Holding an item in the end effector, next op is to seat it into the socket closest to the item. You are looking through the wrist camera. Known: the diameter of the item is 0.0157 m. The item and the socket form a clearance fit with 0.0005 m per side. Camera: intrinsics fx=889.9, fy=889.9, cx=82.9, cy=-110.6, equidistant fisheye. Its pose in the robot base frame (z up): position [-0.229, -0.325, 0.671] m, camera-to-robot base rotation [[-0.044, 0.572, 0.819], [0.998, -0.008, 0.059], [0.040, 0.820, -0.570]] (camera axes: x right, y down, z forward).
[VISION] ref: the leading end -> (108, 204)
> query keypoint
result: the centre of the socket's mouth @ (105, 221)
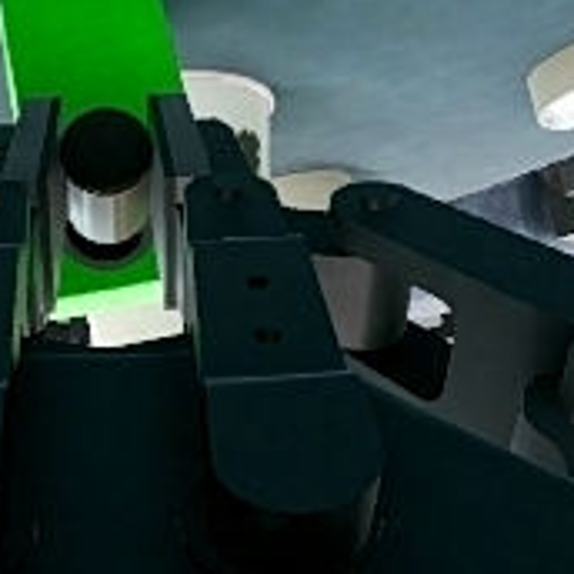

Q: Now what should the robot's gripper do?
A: Swing the item's back end 4.5° right, pivoting on its leading end. Shift the item 0.001 m toward the bottom of the picture. Then push it straight in.
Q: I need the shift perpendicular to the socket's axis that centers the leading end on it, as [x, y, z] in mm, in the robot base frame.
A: [0.0, 0.2, 0.9]
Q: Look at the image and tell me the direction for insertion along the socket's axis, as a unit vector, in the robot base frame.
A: [1.00, 0.00, 0.00]
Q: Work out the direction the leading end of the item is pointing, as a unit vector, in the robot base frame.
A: [1.00, 0.08, 0.01]
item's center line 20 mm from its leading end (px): (107, 174)
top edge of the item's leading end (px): (107, 165)
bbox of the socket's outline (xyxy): [63, 182, 147, 261]
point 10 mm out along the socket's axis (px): (109, 209)
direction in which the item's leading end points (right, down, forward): [0.03, 0.57, 0.82]
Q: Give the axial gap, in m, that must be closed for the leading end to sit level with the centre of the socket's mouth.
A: Hard to tell from nearly end-on: about 0.005 to 0.024 m. A side view would settle it.
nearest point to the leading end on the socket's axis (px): (109, 208)
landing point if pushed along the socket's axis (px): (104, 217)
